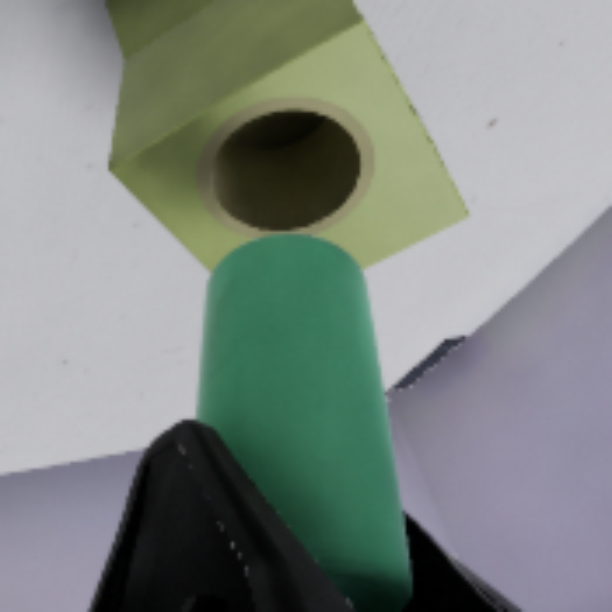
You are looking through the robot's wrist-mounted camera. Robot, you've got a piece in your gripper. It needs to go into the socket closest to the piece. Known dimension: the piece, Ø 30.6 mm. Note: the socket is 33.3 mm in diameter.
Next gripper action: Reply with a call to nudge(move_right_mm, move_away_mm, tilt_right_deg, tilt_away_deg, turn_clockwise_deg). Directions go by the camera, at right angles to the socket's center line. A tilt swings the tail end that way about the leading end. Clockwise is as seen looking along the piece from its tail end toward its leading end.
nudge(4.5, -3.4, 5, 4, 0)

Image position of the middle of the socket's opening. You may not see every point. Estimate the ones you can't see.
(286, 174)

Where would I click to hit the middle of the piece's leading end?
(286, 291)

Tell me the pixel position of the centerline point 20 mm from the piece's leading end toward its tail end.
(289, 373)

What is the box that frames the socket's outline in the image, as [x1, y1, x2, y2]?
[211, 110, 360, 230]

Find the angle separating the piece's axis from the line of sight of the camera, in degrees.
44

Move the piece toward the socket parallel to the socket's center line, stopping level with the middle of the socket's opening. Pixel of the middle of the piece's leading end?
(268, 189)
